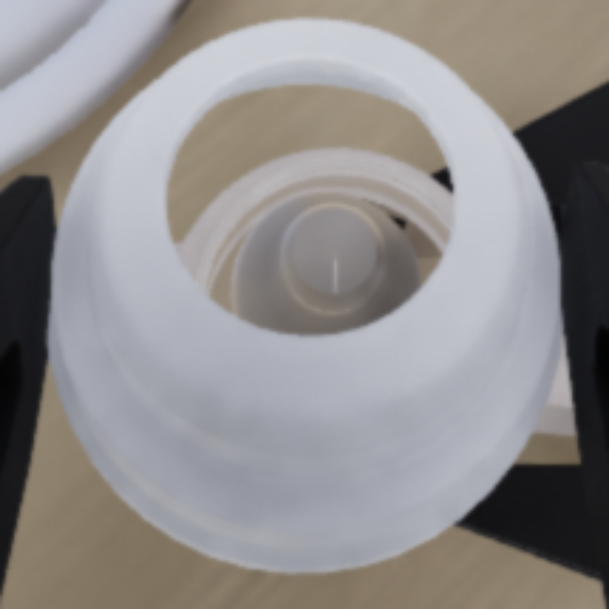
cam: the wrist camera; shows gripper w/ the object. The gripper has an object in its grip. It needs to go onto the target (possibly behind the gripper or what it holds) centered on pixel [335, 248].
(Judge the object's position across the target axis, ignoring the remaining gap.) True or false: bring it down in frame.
False
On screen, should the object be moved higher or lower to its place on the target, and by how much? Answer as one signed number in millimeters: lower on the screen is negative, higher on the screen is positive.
+5.7 mm
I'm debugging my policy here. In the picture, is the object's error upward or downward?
Downward
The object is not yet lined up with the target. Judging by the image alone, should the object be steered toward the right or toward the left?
Toward the right
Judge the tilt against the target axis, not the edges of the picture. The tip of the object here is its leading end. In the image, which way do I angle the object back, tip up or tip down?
Tip up
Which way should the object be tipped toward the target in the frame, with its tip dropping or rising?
rising
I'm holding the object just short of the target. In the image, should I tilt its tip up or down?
Up
